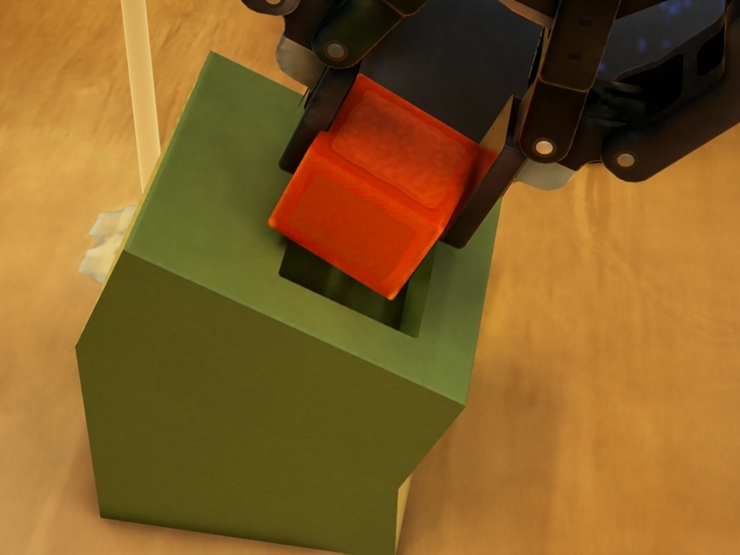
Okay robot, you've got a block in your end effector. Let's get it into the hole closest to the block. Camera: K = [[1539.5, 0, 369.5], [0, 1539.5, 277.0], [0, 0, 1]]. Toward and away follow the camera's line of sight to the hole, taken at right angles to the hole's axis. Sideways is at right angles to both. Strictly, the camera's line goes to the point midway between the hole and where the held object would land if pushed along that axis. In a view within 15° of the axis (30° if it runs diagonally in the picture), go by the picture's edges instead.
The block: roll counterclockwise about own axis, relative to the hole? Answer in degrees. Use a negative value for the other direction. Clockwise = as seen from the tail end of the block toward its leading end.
-10
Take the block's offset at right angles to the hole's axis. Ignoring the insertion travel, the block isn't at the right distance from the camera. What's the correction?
Bring it closer to the camera.
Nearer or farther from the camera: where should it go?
nearer
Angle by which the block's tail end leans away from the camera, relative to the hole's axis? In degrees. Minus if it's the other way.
-3
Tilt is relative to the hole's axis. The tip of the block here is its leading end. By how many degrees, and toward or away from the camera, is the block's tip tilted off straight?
3 degrees, away from the camera.
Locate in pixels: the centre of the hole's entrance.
[361, 255]
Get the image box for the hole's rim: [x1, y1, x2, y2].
[276, 174, 439, 339]
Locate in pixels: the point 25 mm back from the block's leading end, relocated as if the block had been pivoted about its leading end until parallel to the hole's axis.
[397, 154]
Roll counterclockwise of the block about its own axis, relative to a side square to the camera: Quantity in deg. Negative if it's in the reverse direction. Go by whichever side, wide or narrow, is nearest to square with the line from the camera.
+1
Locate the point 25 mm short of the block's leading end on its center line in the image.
[394, 156]
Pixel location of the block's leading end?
[355, 219]
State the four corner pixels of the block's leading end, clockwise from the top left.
[321, 140], [439, 213], [391, 302], [265, 225]
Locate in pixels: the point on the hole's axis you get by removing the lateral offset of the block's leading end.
[370, 241]
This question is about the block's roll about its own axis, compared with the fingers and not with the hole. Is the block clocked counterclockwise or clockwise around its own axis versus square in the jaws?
Clockwise
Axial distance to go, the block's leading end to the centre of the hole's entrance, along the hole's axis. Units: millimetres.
5 mm
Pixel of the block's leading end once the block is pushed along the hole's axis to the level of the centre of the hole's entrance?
[347, 232]
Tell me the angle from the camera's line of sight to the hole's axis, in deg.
49°
